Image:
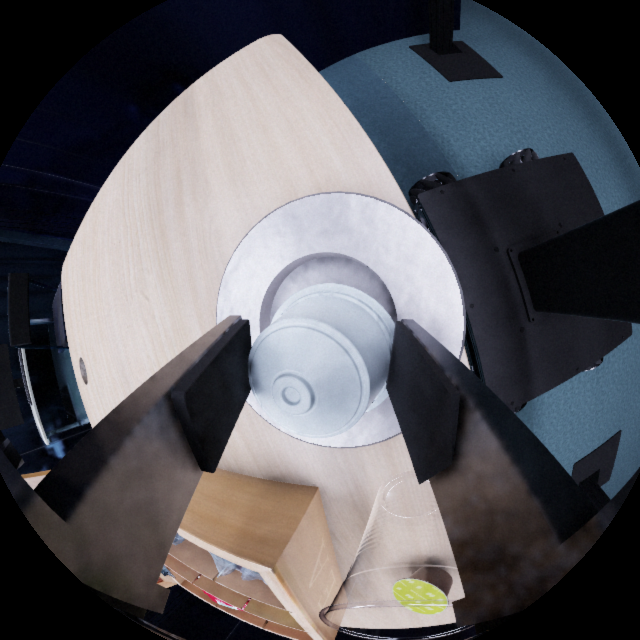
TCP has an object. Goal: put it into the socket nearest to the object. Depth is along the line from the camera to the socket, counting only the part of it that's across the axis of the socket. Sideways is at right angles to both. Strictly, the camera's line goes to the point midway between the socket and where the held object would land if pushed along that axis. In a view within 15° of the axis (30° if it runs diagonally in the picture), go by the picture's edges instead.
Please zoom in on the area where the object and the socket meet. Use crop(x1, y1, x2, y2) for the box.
crop(200, 200, 520, 520)
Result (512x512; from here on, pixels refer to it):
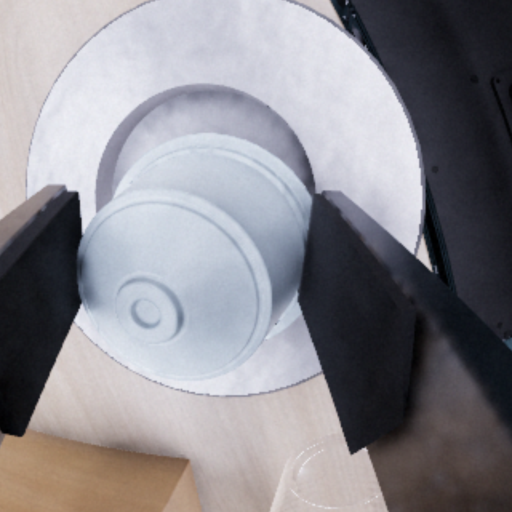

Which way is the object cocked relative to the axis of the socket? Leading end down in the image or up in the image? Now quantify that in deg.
up, 4°

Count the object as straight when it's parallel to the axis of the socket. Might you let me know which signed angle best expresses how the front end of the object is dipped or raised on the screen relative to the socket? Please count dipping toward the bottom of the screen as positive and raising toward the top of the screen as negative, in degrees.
-4°

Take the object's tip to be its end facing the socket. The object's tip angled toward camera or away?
toward

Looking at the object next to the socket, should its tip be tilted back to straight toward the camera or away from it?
Its tip should be tilted back away from the camera.
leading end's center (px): [209, 247]
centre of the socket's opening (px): [196, 201]
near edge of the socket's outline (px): [300, 141]
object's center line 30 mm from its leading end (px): [160, 299]
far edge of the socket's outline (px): [108, 251]
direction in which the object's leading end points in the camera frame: [0.32, -0.17, 0.93]
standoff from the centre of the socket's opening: 4.8 mm
